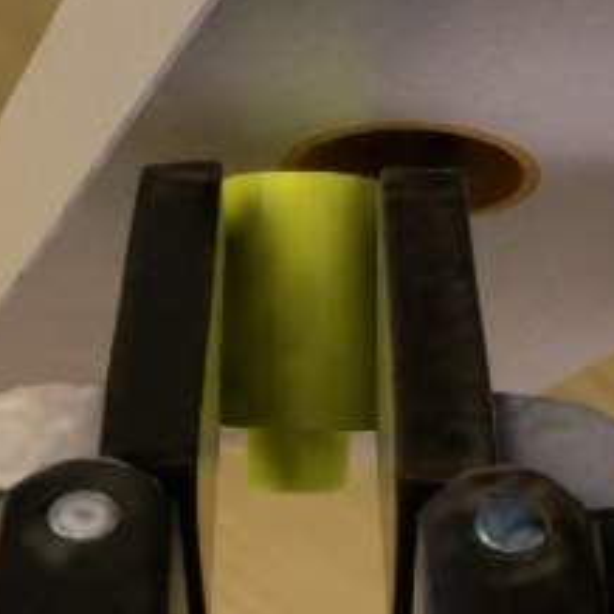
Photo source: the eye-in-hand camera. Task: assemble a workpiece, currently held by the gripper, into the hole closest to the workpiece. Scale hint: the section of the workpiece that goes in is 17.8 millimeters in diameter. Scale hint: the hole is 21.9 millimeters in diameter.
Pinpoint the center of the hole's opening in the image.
(409, 175)
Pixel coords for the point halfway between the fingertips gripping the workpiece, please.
(301, 250)
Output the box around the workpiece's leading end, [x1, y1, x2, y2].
[223, 171, 384, 194]
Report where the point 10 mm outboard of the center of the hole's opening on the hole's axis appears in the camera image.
(407, 273)
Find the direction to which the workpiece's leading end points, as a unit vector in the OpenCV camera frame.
[0.02, -0.98, 0.17]
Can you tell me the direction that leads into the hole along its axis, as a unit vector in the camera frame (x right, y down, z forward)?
[0.05, -0.91, 0.41]
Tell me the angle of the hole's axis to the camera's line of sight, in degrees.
67
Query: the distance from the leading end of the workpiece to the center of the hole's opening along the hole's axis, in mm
4.3
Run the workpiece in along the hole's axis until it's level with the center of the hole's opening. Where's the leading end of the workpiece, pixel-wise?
(305, 140)
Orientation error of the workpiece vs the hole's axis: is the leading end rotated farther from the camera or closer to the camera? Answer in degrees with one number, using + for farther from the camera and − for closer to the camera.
-14
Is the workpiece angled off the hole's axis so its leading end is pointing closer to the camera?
yes
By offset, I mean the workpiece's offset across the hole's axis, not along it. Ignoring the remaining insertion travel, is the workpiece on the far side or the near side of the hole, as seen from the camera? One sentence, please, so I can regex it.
It is on the near side.
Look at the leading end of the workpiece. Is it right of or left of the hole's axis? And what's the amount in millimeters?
9.9 mm left
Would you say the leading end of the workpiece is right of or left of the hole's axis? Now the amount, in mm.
9.9 mm left
